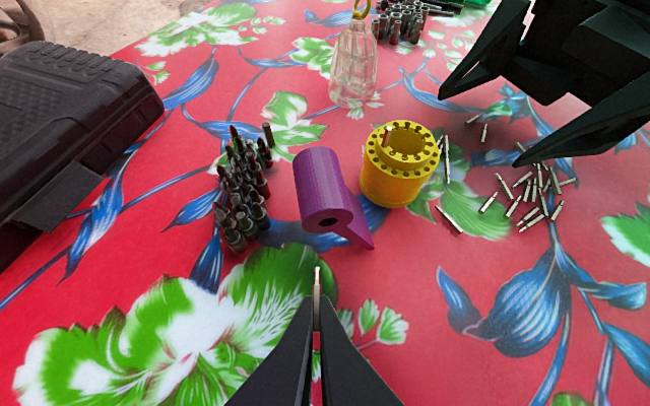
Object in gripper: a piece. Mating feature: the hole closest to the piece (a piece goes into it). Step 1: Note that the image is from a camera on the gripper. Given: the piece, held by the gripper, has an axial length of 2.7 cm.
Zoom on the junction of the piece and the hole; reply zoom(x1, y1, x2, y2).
zoom(240, 190, 410, 360)
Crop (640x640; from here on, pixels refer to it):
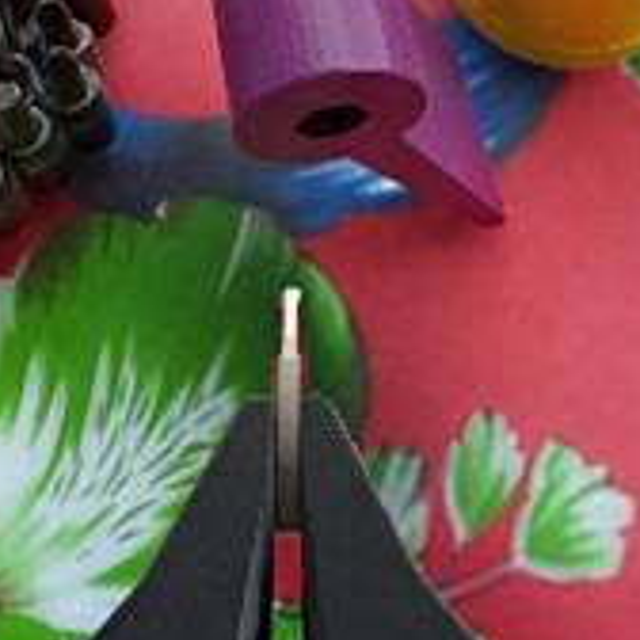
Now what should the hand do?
Swing the piece's back end 10 deg to the right and 4 deg further from the camera, pivoting on its leading end. Move the piece 9 mm to the right. Then guide it straight in.
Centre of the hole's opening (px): (331, 121)
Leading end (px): (290, 289)
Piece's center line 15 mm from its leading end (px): (289, 416)
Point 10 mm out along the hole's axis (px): (346, 190)
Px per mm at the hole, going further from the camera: 3.2
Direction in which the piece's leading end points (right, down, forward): [0.00, -0.84, 0.55]
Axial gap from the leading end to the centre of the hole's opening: 21 mm
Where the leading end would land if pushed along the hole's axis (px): (264, 140)
